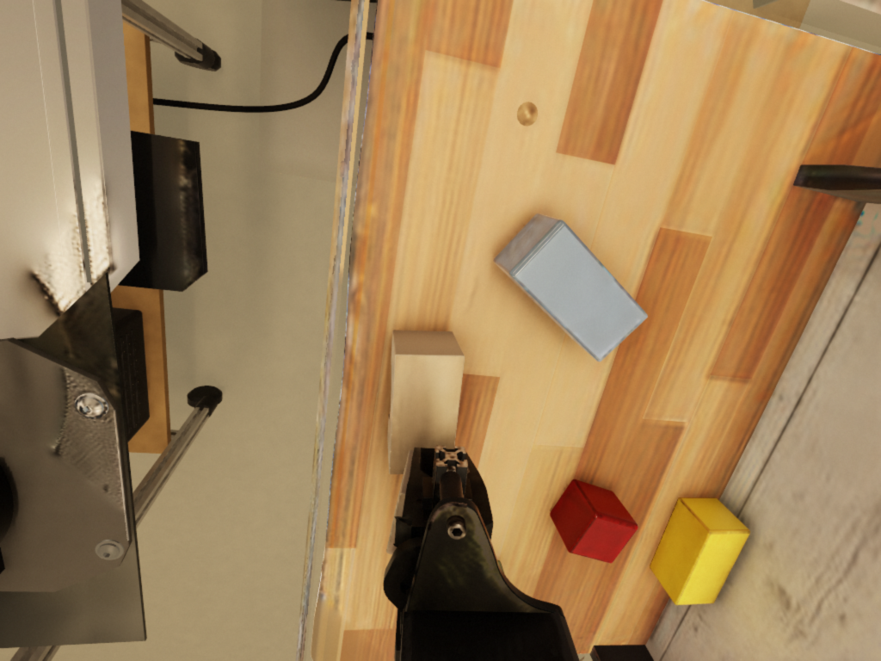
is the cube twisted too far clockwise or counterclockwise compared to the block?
clockwise
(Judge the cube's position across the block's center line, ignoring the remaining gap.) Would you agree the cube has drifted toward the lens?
No
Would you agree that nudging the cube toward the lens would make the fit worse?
No
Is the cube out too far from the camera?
Yes
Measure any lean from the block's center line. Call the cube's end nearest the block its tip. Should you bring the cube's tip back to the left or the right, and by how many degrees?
The left, 10°
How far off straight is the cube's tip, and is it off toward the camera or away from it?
5°, away from the camera
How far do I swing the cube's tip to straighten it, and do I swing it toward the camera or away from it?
5°, toward the camera
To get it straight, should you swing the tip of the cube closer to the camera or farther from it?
closer
